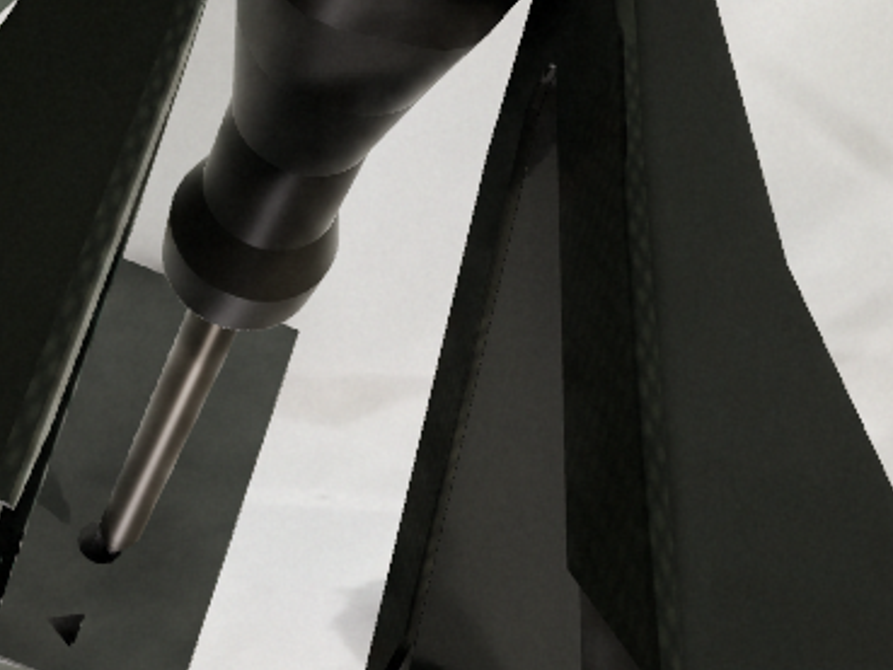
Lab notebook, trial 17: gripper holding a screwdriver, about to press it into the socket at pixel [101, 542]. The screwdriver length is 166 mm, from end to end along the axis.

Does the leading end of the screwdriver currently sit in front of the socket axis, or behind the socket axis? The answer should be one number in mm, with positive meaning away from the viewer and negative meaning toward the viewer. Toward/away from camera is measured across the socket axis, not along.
-4.6

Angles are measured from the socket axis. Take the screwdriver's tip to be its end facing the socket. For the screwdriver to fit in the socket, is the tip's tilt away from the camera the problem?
Yes

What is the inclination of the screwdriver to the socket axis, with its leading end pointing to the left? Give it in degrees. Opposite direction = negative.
-1
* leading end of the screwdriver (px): [112, 545]
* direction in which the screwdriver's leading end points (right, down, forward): [-0.24, 0.56, 0.79]
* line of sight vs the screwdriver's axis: 21 degrees
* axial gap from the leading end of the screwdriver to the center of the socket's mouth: 8.9 mm
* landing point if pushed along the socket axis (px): [99, 574]
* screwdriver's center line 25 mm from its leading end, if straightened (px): [156, 453]
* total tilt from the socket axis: 8 degrees
